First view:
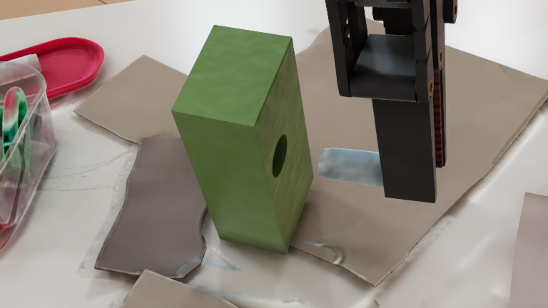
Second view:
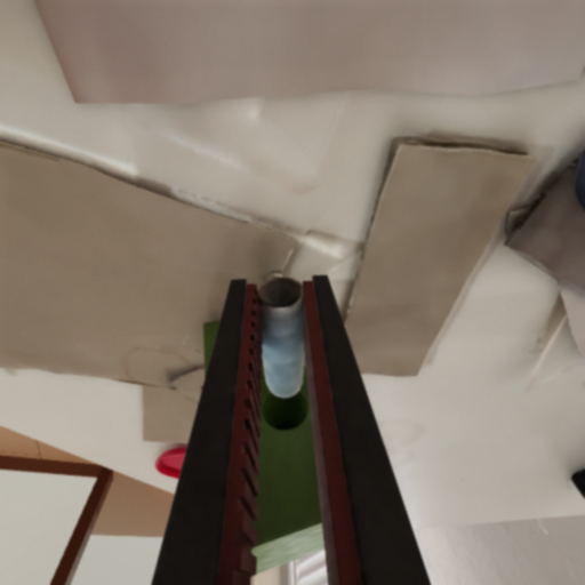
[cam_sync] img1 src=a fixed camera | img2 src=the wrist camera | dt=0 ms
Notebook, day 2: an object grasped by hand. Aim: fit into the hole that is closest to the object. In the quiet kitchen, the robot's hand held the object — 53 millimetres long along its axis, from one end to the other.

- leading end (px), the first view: (321, 162)
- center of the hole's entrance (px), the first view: (279, 156)
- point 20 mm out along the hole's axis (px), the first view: (318, 164)
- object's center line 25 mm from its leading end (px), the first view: (372, 168)
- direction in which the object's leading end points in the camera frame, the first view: [-0.93, -0.11, 0.36]
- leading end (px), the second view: (284, 383)
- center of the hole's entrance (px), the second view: (285, 408)
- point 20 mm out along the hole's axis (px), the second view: (284, 382)
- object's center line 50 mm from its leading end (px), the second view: (281, 299)
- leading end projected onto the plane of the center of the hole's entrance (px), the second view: (286, 411)
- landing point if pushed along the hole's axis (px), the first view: (279, 153)
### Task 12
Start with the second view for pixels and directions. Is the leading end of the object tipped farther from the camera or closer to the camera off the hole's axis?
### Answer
farther
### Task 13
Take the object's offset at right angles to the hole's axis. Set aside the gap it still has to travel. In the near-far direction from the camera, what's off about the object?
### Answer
It's too near the camera.
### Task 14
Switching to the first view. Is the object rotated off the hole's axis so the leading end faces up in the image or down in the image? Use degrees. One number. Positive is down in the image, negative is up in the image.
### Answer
+4
